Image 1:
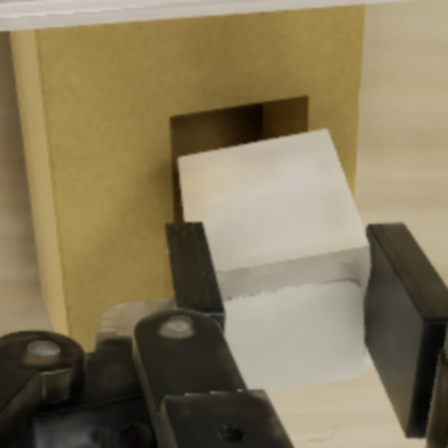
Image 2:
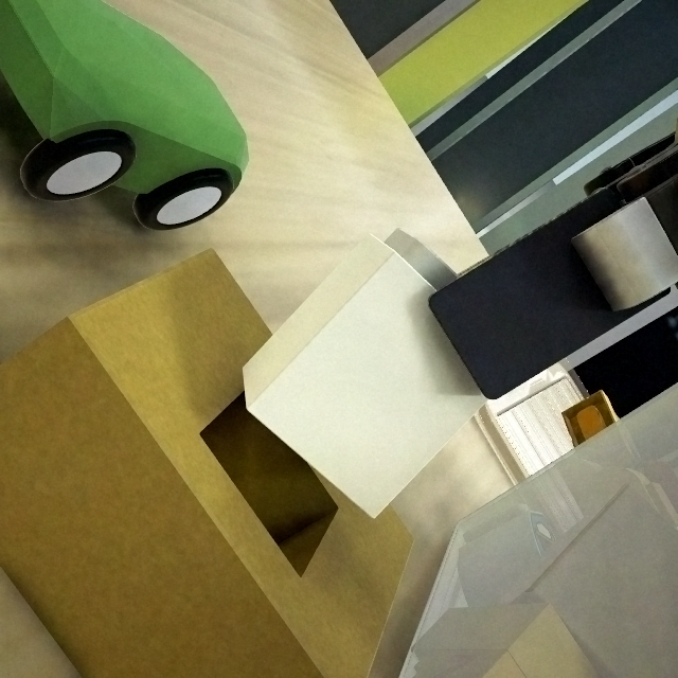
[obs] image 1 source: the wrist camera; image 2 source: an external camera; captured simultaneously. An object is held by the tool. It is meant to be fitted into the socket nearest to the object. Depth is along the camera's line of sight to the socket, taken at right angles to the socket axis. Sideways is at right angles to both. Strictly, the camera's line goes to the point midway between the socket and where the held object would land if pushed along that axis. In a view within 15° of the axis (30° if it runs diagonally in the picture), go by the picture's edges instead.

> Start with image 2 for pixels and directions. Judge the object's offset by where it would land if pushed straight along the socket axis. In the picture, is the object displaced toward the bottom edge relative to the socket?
No
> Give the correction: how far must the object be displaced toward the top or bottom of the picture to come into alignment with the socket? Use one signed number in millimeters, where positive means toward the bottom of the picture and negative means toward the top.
+2.7 mm
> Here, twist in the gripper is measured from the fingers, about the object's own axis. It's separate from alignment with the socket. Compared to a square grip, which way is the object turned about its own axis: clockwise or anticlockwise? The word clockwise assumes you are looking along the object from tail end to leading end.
Anticlockwise
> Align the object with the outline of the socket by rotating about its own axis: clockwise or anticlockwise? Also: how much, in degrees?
11° clockwise
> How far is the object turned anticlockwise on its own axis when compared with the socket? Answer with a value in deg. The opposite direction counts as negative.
11
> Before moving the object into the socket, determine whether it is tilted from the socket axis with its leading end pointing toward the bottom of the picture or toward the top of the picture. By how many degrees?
15° down
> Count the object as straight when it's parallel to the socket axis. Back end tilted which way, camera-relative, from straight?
Away from the camera.
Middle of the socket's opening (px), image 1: (240, 174)
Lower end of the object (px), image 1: (260, 201)
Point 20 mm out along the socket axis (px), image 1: (276, 208)
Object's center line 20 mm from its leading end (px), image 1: (273, 259)
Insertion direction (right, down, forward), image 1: [-0.25, -0.42, 0.87]
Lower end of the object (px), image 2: (303, 439)
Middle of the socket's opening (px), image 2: (274, 473)
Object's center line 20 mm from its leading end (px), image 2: (374, 365)
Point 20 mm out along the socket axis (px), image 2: (355, 424)
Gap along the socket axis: 9.7 mm
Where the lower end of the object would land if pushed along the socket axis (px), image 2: (265, 463)
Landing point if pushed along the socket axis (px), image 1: (243, 185)
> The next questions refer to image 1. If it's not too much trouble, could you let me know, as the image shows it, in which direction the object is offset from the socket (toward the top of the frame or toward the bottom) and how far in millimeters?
Toward the bottom of the frame, 1.3 mm
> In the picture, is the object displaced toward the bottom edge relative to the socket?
Yes
